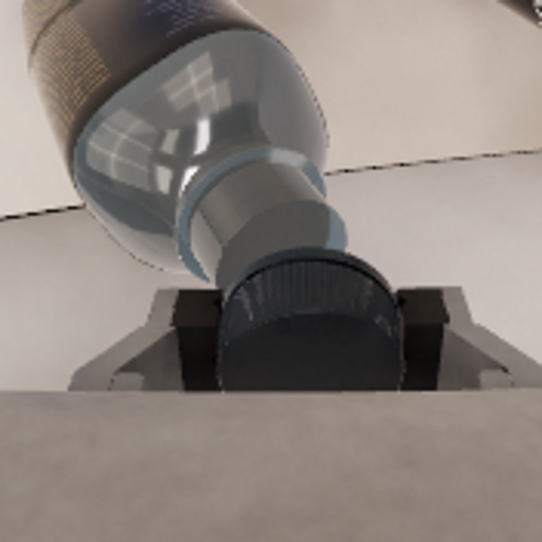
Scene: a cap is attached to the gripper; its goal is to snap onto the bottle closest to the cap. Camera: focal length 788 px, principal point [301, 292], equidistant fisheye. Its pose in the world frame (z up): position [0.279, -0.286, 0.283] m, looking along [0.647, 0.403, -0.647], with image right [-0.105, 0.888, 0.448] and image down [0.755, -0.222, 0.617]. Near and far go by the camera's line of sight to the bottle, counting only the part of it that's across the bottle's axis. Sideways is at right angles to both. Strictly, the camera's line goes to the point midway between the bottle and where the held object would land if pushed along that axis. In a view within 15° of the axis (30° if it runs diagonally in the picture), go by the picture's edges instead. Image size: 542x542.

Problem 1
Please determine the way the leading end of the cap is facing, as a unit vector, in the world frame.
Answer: [0.02, 0.46, -0.89]
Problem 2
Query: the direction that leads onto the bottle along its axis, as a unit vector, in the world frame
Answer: [0.00, 0.00, -1.00]
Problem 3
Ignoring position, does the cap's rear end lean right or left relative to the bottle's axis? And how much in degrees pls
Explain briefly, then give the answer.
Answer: Leading end at [310, 318]
10 mm back along its center line: [310, 350]
If it were straight, that would be at [331, 348]
The difference has a component of 17.8 px left
At about 4.73 px/mm, that's 17.8 / 4.73 = 3.8 mm
Its rear end leans asin(3.8 / 10) = 22° that way, so its leading end points right
Answer: Left, 22 deg
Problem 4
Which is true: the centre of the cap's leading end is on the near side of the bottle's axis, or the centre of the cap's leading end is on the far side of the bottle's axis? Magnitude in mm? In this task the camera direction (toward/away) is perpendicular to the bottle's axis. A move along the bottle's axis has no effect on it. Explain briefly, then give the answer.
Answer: Leading end at [310, 318], bottle at [283, 261]
Gap along the axis ≈ 12.1 mm
Pushed straight on, it lands at [286, 285]
Its miss has a component of 20.9 px to the far side
Scale that way ≈ 2.96 px/mm
Offset = 20.9 / 2.96 = 7.1 mm
Answer: Far side, 7.1 mm
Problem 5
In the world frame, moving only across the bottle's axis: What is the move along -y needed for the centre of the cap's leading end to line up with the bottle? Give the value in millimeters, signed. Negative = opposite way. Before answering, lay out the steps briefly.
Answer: Move right ≈ 2.6 mm, along [-0.52, 0.85, 0.00]
Move to the far side ≈ -7.1 mm, along [0.85, 0.52, 0.00]
y: 2.6 × 0.85 + -7.1 × 0.52 = -1.5 mm
Answer: 1.5
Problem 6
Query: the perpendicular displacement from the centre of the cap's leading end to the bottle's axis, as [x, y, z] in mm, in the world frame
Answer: [-7.4, -1.5, 0.0]
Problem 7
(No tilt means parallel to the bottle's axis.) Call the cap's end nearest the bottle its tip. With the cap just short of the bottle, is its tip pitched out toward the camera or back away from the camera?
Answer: Back away from the camera
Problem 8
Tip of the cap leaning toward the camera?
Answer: No
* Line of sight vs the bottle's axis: 47 deg
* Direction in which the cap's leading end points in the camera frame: [0.00, -0.63, 0.77]
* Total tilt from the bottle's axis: 27 deg
